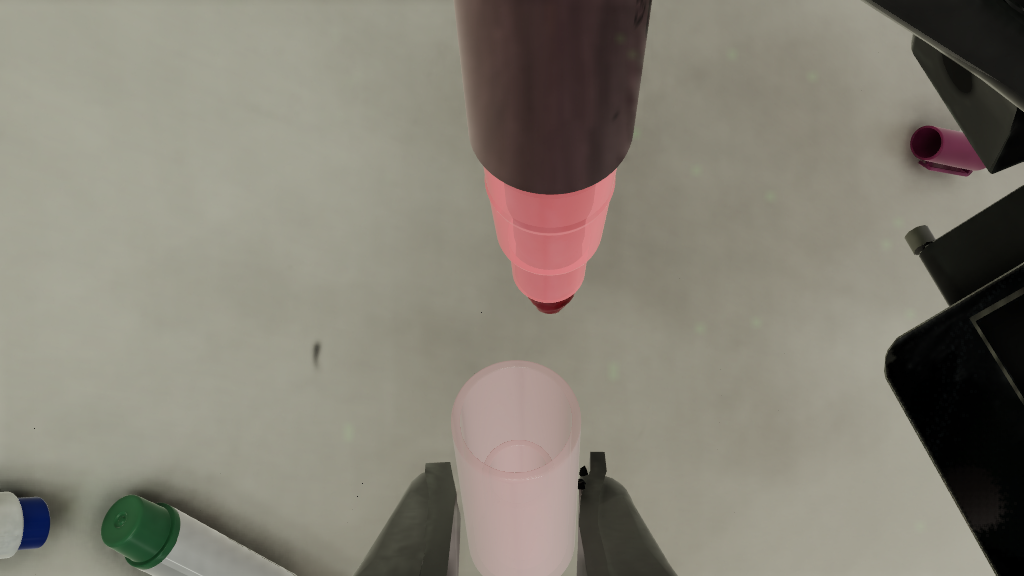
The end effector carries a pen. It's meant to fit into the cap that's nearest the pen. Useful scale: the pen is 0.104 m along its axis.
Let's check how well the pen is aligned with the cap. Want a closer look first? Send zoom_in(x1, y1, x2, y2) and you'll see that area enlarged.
zoom_in(340, 16, 900, 576)
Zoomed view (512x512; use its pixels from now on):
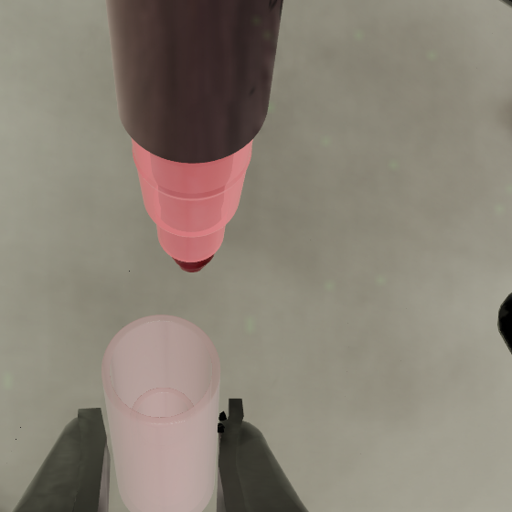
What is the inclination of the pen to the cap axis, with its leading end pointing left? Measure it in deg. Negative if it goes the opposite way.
0.1
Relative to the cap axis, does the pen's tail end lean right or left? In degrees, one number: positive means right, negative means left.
0.1
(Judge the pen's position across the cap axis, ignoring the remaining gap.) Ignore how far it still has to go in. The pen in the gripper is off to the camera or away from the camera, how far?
Away from the camera, 5 mm.
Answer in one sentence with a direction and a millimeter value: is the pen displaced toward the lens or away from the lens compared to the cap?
It is displaced 5 mm away from the lens.
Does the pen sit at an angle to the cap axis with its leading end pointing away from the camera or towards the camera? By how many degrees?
away, 0.4°
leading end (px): (193, 264)
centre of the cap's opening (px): (160, 368)
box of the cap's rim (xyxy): [109, 321, 211, 417]
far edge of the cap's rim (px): (160, 321)
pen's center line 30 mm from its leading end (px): (197, 70)
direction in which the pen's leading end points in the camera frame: [0.02, 0.47, 0.88]
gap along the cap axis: 14 mm
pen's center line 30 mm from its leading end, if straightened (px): (196, 68)
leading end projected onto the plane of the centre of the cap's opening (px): (192, 325)
